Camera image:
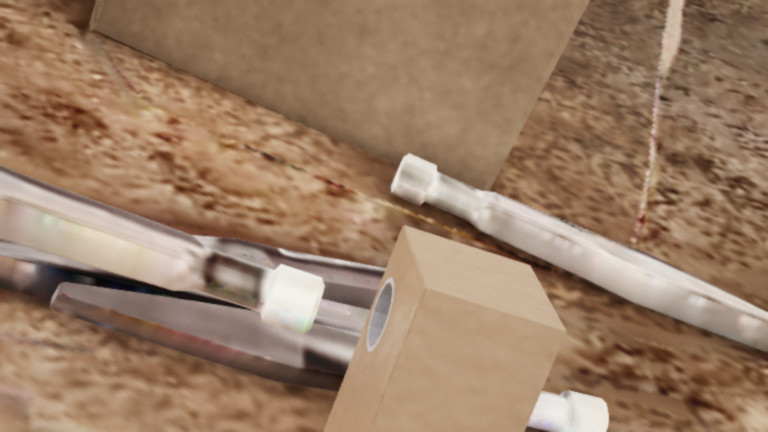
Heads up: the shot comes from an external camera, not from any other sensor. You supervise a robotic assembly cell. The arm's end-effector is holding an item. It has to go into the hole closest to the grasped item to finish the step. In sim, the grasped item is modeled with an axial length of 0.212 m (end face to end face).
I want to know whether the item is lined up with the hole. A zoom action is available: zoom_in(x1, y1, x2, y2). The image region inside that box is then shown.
zoom_in(130, 112, 450, 432)
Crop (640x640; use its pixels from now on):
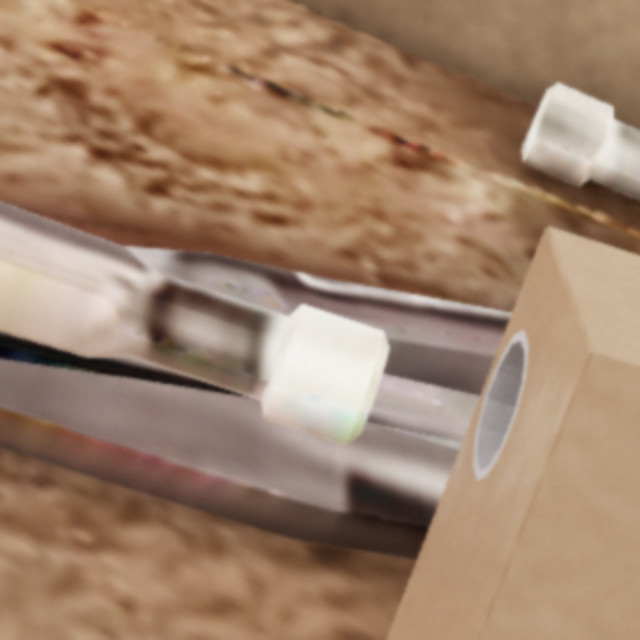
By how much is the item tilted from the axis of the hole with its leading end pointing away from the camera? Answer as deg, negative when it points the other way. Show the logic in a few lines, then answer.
If it were straight, the item would be seen about 80° from end-on
It's seen about 87° from end-on
Its tail end leans 87 - 80 = 7° away from the camera, so its leading end points towards the camera
=> -7
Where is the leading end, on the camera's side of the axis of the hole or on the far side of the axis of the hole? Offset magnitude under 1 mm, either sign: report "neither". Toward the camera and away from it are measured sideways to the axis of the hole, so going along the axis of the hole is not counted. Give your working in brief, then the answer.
Leading end at (374, 391), hole at (500, 405)
Gap along the axis ≈ 20.0 mm
Pushed straight in, it lands at (487, 425)
Its miss has a component of 6.7 px away from the camera
Scale that way ≈ 1.29 px/mm
Offset = 6.7 / 1.29 = 5.2 mm
=> Far side
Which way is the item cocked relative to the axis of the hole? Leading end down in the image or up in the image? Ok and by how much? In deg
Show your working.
Leading end at (374, 391)
50 mm back along its center line: (87, 296)
If it were straight, that would be at (86, 304)
The difference has a component of 7.6 px up in the image
At about 6.1 px/mm, that's 7.6 / 6.1 = 1.2 mm
Its tail end leans asin(1.2 / 50) = 1° that way, so its leading end points down in the image
=> 1° down
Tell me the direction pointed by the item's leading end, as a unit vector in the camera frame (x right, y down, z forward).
[0.95, 0.32, 0.07]
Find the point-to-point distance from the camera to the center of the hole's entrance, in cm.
55.2 cm
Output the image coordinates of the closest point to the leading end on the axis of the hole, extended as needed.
(386, 370)
